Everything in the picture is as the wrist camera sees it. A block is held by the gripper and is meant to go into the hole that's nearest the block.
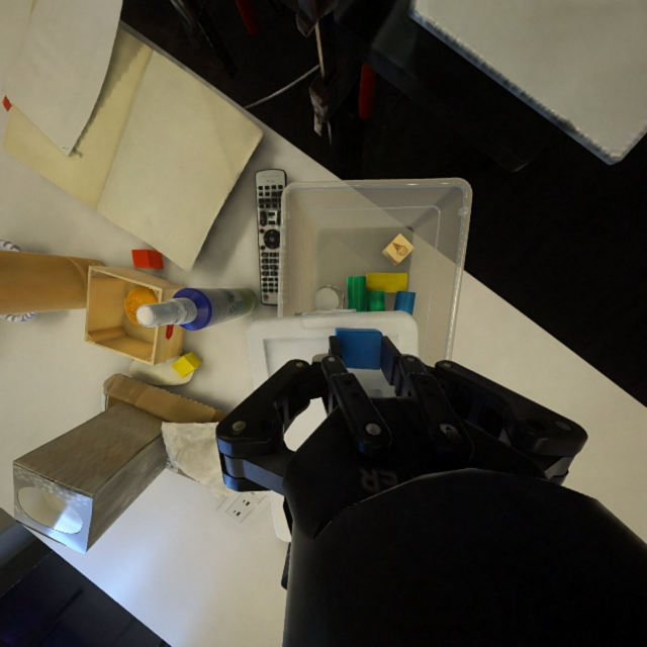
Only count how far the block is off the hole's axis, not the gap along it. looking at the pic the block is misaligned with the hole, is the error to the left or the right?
to the left
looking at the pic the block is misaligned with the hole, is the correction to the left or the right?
to the right
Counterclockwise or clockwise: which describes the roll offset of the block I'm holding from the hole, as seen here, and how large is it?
Clockwise, 8°.
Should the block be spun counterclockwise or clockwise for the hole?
Counterclockwise
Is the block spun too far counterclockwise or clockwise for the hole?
Clockwise
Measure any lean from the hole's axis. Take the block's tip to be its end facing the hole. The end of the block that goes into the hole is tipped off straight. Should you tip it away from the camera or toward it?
away
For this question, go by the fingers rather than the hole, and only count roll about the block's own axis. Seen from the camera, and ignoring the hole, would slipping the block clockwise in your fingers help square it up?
No
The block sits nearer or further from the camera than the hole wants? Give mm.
Further, 5 mm.
